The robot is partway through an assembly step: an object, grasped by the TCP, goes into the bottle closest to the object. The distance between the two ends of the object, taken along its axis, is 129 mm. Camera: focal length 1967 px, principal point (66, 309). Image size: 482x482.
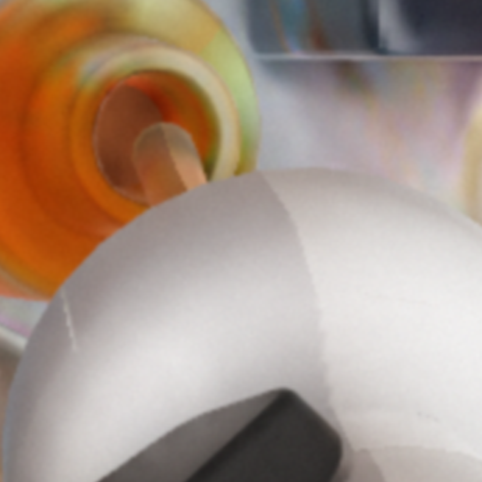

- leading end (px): (163, 152)
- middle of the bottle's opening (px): (157, 138)
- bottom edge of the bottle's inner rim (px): (153, 204)
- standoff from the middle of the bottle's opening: 7.0 mm
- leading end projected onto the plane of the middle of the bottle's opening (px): (142, 151)
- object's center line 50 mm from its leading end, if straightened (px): (360, 166)
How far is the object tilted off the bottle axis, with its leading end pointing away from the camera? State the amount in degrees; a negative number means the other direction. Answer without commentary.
13
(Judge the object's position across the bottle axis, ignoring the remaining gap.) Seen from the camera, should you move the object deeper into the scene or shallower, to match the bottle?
Deeper
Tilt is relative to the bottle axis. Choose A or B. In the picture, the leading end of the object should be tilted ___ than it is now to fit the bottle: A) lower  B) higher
A
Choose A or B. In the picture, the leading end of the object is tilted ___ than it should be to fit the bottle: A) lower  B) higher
B
